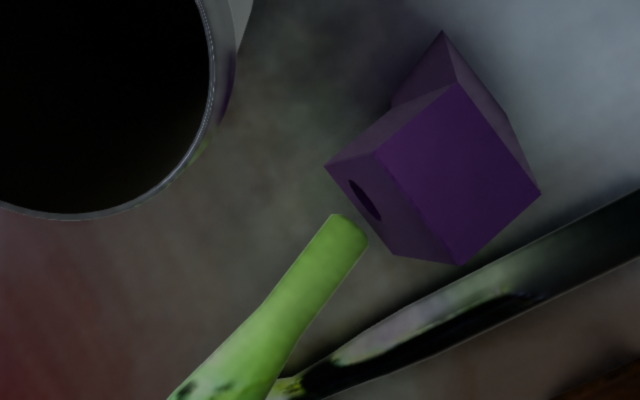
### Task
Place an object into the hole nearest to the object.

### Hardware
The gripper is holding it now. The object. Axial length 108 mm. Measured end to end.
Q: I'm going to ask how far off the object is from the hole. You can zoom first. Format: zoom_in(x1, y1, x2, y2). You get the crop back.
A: zoom_in(180, 120, 460, 400)
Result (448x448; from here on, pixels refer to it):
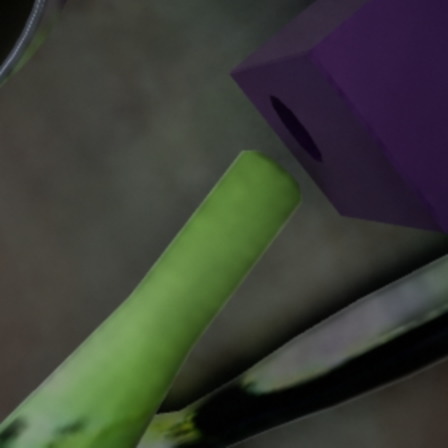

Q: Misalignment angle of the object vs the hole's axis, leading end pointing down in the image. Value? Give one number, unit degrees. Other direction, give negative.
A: -12

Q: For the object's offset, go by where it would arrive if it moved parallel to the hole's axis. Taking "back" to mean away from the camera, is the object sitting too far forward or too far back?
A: too far back

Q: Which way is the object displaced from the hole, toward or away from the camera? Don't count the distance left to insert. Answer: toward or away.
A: away

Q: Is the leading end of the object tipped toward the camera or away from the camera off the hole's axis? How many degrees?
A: 1 degree away
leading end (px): [280, 166]
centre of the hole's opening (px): [296, 129]
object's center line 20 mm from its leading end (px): [196, 276]
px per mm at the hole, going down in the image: 7.2
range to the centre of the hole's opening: 17.1 cm
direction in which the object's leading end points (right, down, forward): [0.60, -0.77, 0.21]
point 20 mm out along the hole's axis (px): [187, 221]
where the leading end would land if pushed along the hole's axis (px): [300, 149]
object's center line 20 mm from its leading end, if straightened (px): [174, 256]
